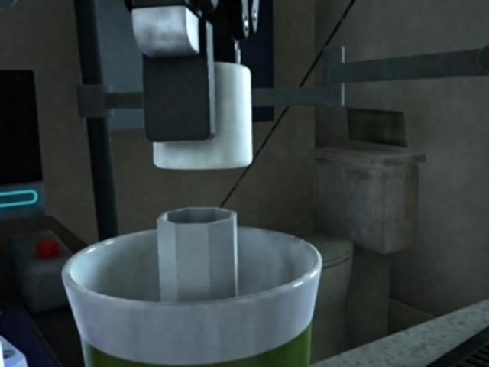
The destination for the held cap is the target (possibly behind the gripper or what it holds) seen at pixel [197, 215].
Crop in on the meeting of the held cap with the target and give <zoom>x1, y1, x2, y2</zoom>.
<zoom>120, 90, 290, 260</zoom>
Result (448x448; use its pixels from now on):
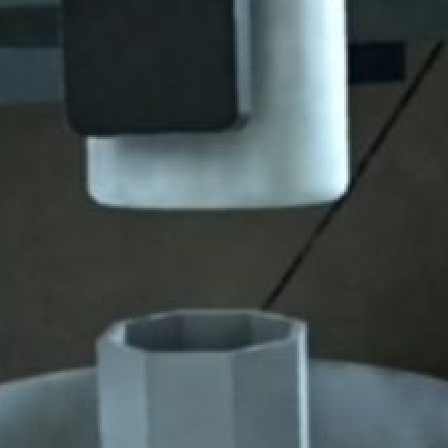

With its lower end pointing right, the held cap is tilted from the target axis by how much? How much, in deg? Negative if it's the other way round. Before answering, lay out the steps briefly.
Lower end at (218, 200)
10 mm back along its center line: (217, 125)
If it were straight, that would be at (216, 125)
The difference has a component of 1.4 px right
At about 7.57 px/mm, that's 1.4 / 7.57 = 0.2 mm
Its top leans asin(0.2 / 10) = 1° that way, so its lower end points left
So: -1

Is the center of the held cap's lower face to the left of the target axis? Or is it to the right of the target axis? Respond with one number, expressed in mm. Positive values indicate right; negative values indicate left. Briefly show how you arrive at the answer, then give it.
Lower end at (218, 200), target at (202, 331)
Gap along the axis ≈ 17.8 mm
Pushed straight on, it lands at (223, 331)
Its miss has a component of 20.4 px right
Scale that way ≈ 7.4 px/mm
Offset = 20.4 / 7.4 = 2.8 mm
So: 2.8

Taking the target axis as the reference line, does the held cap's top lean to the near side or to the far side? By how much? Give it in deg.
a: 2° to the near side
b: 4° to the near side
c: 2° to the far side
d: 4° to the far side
d
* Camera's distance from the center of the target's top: 19.6 cm
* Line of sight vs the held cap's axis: 86°
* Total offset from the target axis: 2.9 mm
